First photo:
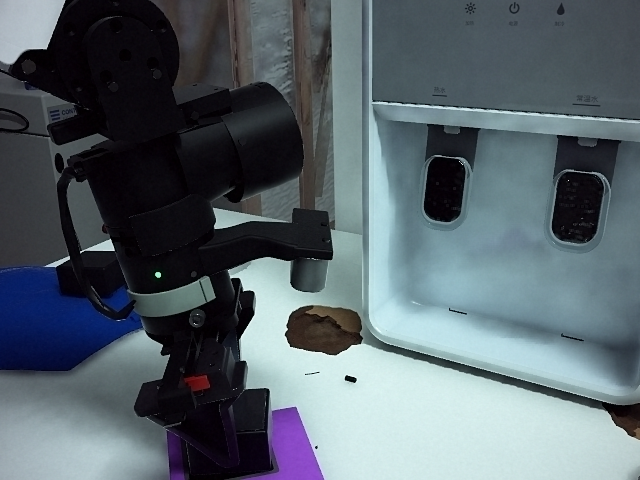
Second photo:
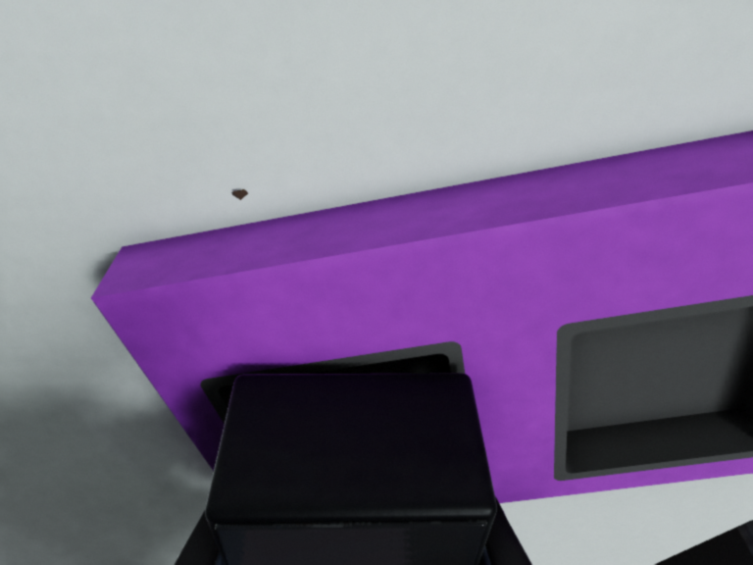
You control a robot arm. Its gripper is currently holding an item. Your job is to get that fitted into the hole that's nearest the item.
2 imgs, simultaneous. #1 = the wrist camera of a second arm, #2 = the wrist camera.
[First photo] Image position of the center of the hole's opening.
[227, 452]
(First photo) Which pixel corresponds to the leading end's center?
[233, 449]
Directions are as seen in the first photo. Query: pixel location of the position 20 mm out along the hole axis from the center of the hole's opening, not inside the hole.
[225, 427]
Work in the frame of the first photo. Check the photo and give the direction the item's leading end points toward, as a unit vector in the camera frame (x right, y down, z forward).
[0.05, 0.93, 0.36]
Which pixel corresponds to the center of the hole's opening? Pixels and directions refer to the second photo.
[355, 441]
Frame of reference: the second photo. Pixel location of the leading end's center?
[354, 440]
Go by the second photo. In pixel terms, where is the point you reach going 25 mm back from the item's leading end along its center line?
[353, 550]
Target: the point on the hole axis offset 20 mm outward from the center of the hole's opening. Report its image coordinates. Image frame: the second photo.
[354, 523]
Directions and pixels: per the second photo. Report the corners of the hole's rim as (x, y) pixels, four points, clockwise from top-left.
[215, 387], [447, 352], [469, 486], [287, 508]
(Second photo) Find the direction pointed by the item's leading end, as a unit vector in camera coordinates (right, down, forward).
[-0.02, -0.65, 0.76]
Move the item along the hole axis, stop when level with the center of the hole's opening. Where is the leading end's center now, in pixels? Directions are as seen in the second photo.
[354, 431]
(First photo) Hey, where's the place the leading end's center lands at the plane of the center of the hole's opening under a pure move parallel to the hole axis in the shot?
[234, 452]
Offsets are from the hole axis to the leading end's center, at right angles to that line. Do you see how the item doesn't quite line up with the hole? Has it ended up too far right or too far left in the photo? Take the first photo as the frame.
It's ended up too far right.
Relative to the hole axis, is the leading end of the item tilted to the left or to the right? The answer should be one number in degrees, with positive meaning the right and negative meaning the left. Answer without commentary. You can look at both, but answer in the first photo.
1
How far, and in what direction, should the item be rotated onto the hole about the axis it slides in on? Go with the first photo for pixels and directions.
12 degrees counterclockwise
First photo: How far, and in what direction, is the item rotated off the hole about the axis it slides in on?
12 degrees clockwise
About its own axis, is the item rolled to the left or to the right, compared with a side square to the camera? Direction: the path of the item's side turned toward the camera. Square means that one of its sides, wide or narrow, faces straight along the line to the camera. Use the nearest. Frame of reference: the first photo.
left
